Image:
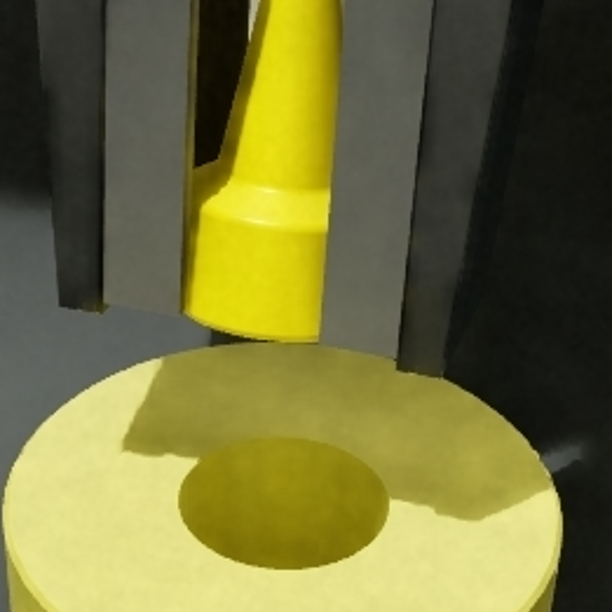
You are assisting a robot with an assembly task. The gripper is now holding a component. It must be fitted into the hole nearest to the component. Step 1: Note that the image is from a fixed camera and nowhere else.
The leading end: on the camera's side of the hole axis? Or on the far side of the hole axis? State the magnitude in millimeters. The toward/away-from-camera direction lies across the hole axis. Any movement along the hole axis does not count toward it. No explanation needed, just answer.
8.8 mm to the far side
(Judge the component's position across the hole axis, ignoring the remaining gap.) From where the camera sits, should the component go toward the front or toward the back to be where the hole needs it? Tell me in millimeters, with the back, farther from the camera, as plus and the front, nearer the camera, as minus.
-8.8 mm
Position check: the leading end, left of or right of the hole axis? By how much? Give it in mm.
1.5 mm left
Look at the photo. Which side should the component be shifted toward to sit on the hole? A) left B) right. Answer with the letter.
B
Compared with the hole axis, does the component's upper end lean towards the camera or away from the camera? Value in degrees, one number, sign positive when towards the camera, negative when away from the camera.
-14
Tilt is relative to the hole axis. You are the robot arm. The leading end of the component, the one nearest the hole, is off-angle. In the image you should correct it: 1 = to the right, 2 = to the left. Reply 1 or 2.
1
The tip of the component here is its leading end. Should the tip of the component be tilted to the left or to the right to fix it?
The tip should be tilted to the right.
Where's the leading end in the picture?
(274, 306)
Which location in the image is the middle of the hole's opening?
(283, 501)
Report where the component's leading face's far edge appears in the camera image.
(274, 272)
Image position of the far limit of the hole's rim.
(285, 437)
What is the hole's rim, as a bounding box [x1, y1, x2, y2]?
[178, 437, 389, 569]
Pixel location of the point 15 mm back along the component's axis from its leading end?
(288, 149)
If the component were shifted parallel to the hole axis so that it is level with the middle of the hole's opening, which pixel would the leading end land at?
(270, 447)
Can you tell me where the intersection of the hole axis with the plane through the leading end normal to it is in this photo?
(288, 360)
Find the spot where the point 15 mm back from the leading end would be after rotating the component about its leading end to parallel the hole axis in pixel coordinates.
(278, 165)
